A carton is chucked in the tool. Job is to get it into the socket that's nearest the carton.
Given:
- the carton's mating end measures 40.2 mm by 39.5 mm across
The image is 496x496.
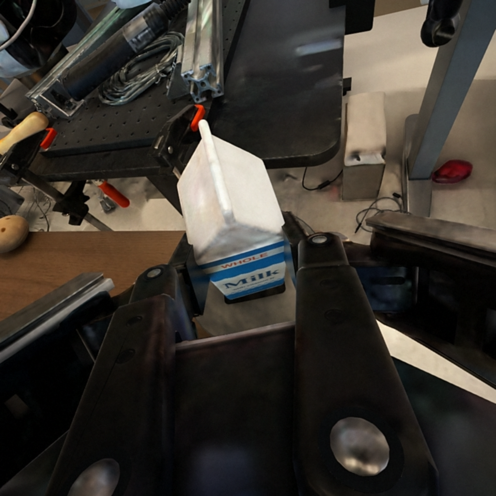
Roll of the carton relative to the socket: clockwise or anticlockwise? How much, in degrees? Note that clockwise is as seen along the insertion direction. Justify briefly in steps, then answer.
Across its bottom, its midline runs from [221, 273] to [276, 257]
Matched to the socket, that would run from [221, 269] to [276, 260]
So it's rolled about 7° anticlockwise
Final answer: Anticlockwise, 7 degrees
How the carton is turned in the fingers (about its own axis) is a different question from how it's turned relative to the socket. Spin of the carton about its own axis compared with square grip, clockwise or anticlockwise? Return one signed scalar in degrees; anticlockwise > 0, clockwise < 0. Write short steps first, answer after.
Across its bottom, its midline runs from [221, 273] to [276, 257]
Square in the fingers, that would run from [221, 270] to [276, 259]
So it's rolled about 5° anticlockwise
Final answer: 5
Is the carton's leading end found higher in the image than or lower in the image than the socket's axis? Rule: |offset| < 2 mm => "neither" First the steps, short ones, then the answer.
Bottom at [248, 265], socket at [251, 269]
Gap along the axis ≈ 6.3 mm
Pushed straight in, it lands at [251, 268]
Its miss has a component of 0.7 px toward the top of the picture
Scale that way ≈ 1.33 px/mm
Offset = 0.7 / 1.33 = 0.5 mm
Final answer: neither
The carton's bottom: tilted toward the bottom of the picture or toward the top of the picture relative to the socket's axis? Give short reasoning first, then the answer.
Bottom at [248, 265]
50 mm back along its center line: [237, 235]
If it were straight, that would be at [221, 228]
The difference has a component of 8.6 px toward the bottom of the picture
At about 1.69 px/mm, that's 8.6 / 1.69 = 5.1 mm
Its upper end leans asin(5.1 / 50) = 6° that way, so its bottom points toward the top of the picture
Final answer: Up
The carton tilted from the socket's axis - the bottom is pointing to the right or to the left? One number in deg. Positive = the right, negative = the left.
-10
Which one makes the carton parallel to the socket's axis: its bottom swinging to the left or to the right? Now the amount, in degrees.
Right, 10 degrees
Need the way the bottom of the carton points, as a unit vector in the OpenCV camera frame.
[0.11, 0.36, 0.93]
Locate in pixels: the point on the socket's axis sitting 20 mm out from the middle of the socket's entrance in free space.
[242, 257]
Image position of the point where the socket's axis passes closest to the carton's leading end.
[248, 265]
